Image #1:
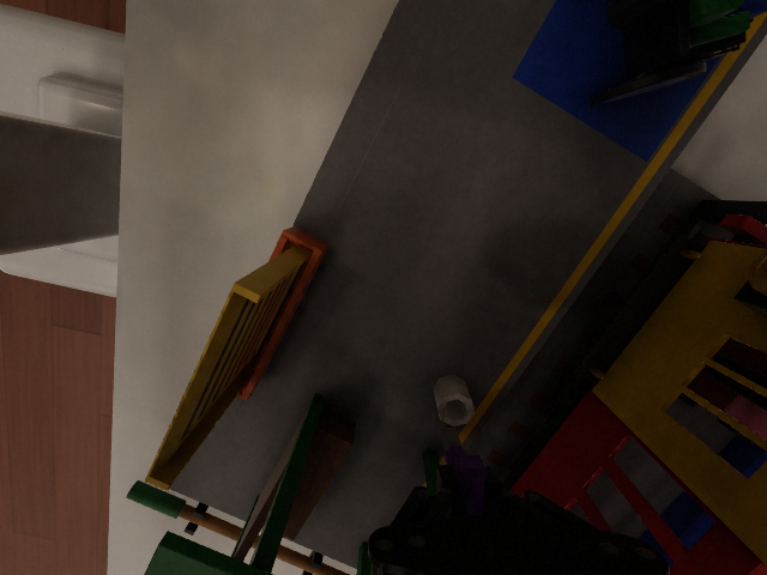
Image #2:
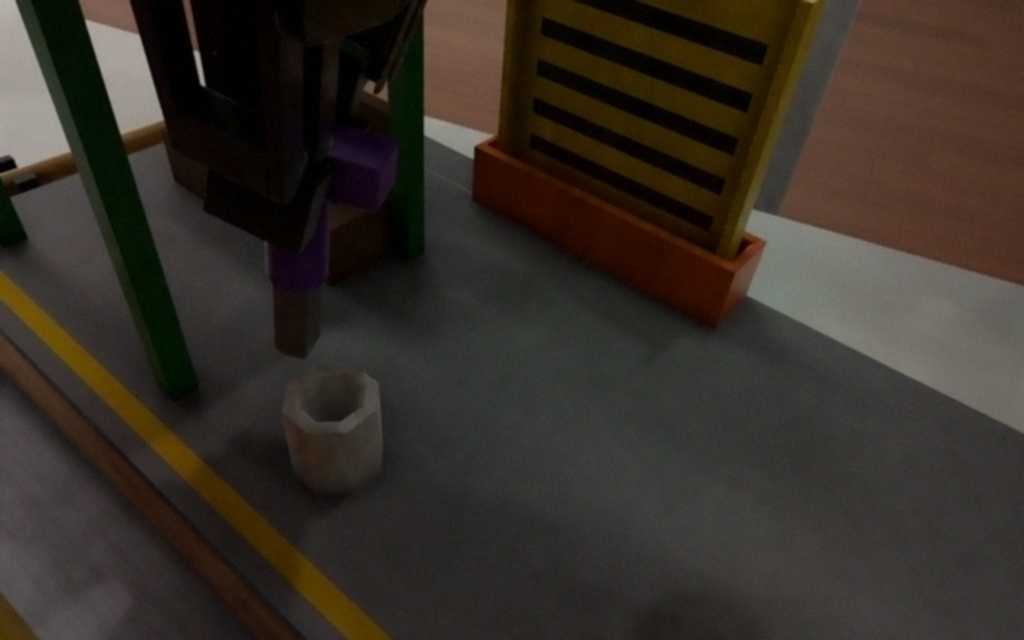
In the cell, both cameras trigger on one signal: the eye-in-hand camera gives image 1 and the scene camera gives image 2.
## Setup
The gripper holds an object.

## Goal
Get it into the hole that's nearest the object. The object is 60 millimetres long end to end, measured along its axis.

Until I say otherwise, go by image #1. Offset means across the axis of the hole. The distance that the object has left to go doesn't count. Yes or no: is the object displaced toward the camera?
No
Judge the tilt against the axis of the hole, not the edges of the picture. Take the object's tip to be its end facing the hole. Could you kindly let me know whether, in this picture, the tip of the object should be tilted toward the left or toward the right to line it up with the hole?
The tip should be tilted toward the right.
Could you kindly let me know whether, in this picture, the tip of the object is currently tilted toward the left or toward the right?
The tip is tilted toward the left.
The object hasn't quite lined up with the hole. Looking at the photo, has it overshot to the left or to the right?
It has overshot to the left.
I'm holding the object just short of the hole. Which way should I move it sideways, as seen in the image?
Right.
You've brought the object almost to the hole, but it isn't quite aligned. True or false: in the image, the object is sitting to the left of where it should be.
True
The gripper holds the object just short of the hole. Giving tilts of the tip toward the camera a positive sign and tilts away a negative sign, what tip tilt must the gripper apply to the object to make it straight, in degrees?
+7°
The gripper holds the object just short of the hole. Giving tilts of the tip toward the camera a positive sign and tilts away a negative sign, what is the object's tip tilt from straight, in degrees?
-7°
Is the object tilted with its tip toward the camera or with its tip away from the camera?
It's tilted 7° with its tip away from the camera.
